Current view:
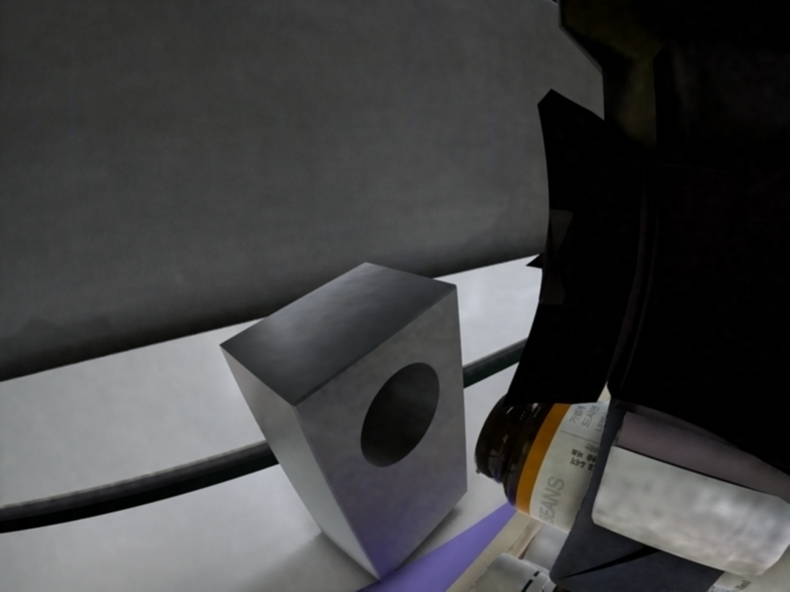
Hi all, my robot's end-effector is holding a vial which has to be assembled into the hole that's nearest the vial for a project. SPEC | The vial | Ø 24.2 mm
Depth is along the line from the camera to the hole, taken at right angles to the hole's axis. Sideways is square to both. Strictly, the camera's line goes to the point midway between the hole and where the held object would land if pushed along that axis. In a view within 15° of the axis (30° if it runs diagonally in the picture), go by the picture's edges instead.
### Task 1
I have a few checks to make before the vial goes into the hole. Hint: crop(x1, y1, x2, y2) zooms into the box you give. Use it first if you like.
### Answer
crop(310, 200, 650, 540)
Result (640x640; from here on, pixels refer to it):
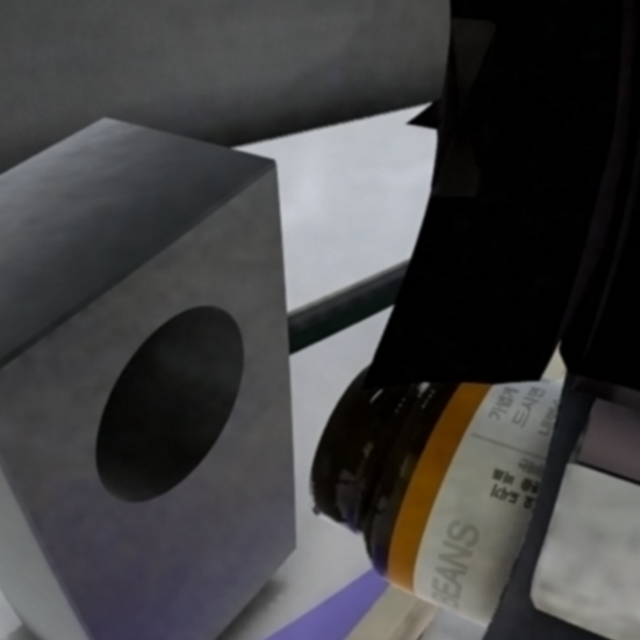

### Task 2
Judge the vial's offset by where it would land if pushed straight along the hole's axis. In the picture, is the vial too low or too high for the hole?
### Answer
It's too high in the picture.

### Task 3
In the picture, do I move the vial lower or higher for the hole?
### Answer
Move it lower in the picture.

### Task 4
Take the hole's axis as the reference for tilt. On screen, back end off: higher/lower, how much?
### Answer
Higher, 2°

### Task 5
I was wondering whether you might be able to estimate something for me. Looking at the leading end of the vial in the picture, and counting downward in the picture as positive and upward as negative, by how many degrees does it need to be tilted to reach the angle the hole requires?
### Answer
-2°

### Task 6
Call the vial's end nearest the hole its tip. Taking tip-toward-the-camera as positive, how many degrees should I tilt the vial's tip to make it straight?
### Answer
5 degrees

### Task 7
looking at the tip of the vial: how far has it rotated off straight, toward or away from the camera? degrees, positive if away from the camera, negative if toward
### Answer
+5°
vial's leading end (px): [358, 440]
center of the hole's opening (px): [176, 407]
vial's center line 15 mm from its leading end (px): [487, 489]
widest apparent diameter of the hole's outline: 216 px
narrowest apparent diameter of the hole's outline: 116 px
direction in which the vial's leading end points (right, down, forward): [-0.70, -0.16, 0.70]
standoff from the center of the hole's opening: 23 mm
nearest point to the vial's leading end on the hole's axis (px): [339, 491]
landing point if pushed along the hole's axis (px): [190, 361]
